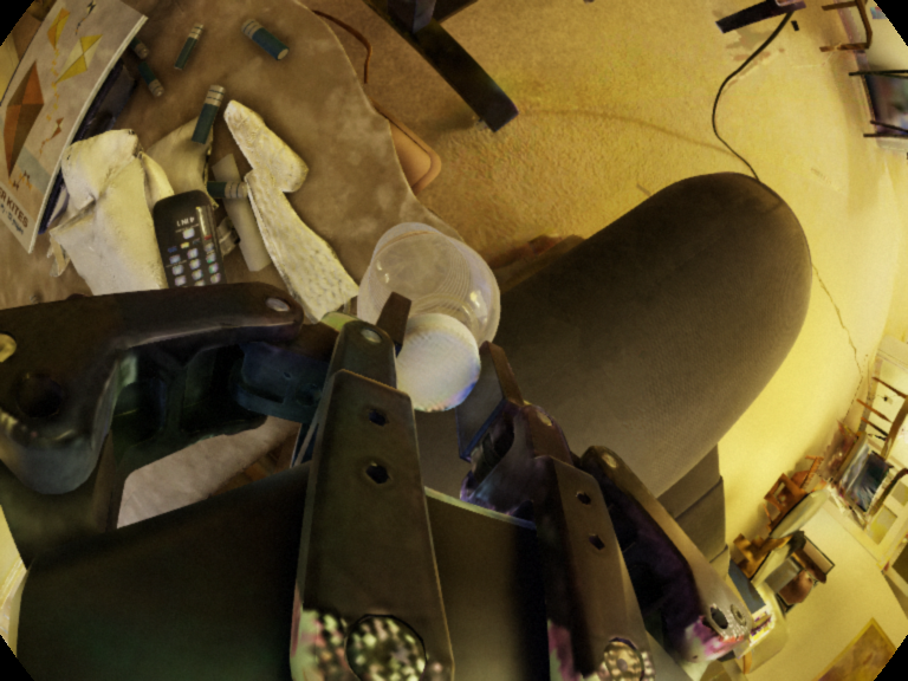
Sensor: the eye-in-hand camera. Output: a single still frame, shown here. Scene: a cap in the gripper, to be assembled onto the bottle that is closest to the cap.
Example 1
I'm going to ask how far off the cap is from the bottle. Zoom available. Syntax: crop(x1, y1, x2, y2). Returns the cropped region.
crop(330, 270, 500, 440)
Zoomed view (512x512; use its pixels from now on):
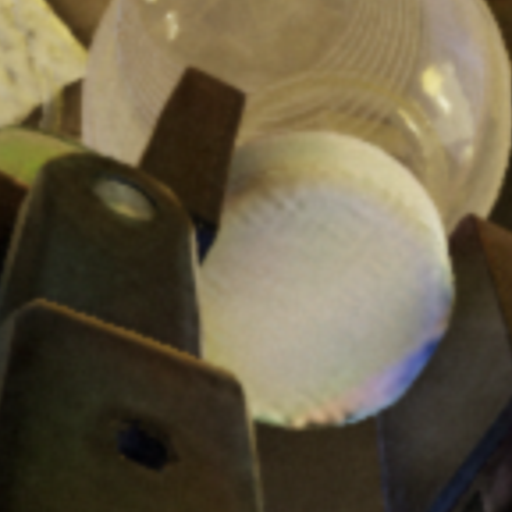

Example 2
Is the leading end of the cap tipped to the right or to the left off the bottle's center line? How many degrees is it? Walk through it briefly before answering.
Leading end at (306, 262)
10 mm back along its center line: (306, 306)
If it were straight, that would be at (318, 305)
The difference has a component of 11.8 px to the left
At about 10.43 px/mm, that's 11.8 / 10.43 = 1.1 mm
Its tail end leans asin(1.1 / 10) = 6° that way, so its leading end points to the right
Answer: right, 6°

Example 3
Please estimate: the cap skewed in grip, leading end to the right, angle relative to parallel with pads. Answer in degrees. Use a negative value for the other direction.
0

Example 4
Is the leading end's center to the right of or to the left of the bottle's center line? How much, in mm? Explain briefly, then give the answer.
Leading end at (306, 262), bottle at (342, 228)
Gap along the axis ≈ 9.7 mm
Pushed straight on, it lands at (296, 227)
Its miss has a component of 43.4 px to the left
Scale that way ≈ 8.91 px/mm
Offset = 43.4 / 8.91 = 4.9 mm
Answer: left, 4.9 mm

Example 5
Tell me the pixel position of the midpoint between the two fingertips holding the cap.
(314, 230)

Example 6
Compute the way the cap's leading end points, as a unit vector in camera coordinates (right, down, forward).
[-0.05, -0.38, 0.92]

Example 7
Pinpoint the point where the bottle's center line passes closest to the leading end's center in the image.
(355, 262)
